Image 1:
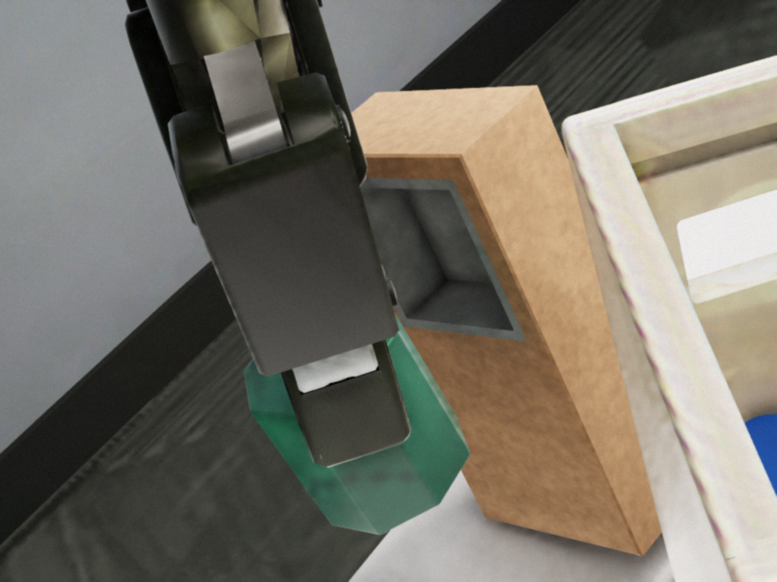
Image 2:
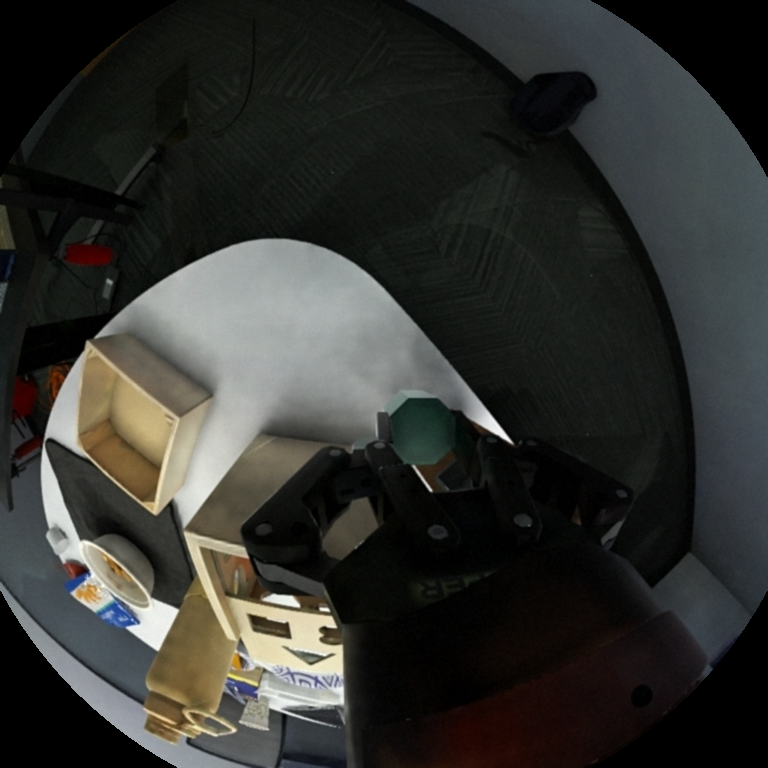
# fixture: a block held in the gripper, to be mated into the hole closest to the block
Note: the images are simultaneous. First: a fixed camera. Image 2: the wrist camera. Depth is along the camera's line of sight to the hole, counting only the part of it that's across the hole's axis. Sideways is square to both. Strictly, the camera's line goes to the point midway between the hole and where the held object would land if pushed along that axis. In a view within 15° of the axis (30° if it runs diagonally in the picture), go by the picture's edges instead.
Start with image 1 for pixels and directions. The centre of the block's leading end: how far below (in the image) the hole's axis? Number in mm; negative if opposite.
+12
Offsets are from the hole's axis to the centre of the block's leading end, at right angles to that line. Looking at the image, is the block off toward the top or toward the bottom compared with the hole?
It's off toward the bottom of the image.
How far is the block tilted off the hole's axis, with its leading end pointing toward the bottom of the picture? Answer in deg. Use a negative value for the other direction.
-9
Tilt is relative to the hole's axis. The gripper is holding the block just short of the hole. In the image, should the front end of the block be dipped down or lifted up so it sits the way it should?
down
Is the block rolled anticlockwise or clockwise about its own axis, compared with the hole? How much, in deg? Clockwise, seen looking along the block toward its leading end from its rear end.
3° clockwise
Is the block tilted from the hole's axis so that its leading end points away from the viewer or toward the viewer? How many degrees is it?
1° away
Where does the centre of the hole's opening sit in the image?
[426, 258]
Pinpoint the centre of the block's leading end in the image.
[397, 354]
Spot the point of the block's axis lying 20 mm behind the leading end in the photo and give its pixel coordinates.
[353, 416]
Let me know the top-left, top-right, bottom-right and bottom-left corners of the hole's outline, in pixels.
[340, 187], [449, 189], [514, 331], [406, 318]
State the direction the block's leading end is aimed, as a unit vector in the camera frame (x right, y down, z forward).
[0.51, -0.69, 0.52]
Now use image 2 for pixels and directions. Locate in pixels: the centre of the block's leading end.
[437, 444]
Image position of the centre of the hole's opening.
[472, 470]
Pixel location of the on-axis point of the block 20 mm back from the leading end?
[415, 422]
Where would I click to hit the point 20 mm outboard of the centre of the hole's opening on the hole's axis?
[456, 448]
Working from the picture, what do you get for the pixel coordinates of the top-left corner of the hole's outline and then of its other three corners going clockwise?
[437, 476], [480, 439], [512, 461], [461, 506]
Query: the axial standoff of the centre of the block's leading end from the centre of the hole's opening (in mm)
25
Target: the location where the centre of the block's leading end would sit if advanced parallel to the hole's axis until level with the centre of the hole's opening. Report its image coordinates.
[458, 470]
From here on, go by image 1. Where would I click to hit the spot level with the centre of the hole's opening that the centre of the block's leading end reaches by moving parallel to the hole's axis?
[460, 292]
